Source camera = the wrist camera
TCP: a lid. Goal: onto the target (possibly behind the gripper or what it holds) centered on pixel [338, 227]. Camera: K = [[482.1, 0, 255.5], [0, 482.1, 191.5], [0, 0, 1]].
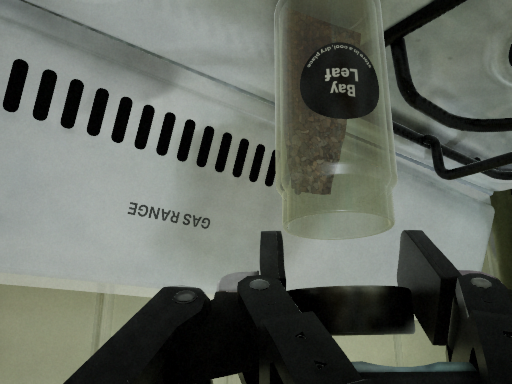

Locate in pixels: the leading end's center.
(342, 291)

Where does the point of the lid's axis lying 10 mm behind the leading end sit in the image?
(345, 322)

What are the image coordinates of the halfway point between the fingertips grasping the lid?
(337, 255)

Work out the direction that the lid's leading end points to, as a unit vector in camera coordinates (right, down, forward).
[-0.02, -0.96, 0.29]

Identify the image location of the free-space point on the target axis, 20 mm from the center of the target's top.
(340, 286)

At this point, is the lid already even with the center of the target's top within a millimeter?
No

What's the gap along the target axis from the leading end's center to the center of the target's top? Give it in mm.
21 mm

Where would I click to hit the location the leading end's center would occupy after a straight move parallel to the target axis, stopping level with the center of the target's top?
(339, 229)

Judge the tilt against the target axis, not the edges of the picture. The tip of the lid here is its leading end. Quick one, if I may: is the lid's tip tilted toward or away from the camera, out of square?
Toward

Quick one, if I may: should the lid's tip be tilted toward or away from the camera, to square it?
Away

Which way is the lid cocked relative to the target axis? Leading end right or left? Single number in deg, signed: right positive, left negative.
-1

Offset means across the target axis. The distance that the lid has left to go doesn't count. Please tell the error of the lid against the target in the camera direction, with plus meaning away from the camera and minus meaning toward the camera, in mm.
+3 mm

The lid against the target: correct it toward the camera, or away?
toward the camera
